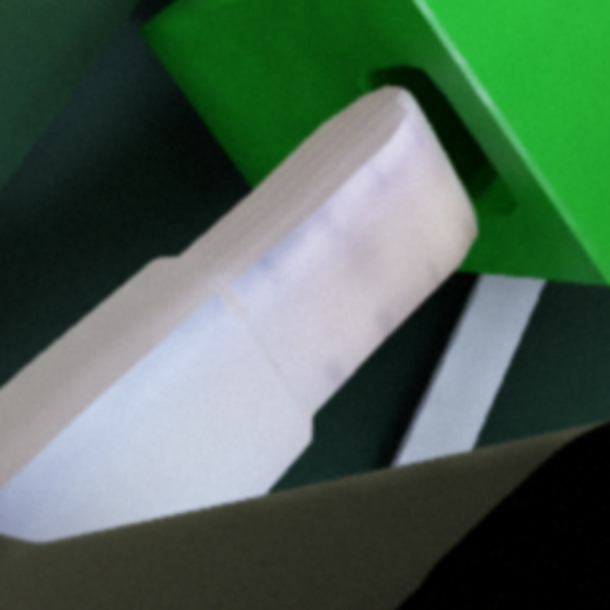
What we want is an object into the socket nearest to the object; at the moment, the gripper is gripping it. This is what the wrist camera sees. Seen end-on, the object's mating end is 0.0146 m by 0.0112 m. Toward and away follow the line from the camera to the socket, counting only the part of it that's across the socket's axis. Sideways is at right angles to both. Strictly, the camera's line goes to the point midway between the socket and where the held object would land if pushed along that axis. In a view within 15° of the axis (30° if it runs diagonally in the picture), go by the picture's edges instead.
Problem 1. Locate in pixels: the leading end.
(431, 151)
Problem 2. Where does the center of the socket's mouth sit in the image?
(435, 142)
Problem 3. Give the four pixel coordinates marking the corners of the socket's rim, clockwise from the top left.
(348, 74), (422, 61), (529, 216), (446, 214)
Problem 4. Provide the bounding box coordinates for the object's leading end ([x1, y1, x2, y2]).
[368, 81, 495, 224]
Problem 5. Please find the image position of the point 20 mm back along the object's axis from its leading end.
(243, 334)
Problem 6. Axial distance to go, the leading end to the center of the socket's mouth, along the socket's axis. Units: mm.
1.9 mm
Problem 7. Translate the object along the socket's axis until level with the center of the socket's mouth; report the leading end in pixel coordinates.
(445, 136)
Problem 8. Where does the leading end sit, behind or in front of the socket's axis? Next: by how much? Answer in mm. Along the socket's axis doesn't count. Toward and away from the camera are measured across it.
2.2 mm in front
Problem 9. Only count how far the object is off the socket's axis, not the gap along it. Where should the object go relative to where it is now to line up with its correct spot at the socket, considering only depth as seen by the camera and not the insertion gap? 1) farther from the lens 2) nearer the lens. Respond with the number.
1
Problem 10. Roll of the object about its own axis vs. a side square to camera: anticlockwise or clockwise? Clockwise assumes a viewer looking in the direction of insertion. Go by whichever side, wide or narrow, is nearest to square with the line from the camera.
clockwise
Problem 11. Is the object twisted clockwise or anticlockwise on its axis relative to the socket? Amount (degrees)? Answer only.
10 degrees clockwise
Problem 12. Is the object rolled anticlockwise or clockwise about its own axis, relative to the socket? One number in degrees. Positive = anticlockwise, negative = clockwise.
-10
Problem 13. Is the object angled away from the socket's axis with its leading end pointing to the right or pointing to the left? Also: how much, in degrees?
2 degrees right
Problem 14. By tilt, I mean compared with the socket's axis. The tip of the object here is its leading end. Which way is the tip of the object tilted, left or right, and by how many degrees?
Right, 2 degrees
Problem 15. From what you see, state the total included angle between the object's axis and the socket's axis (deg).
2
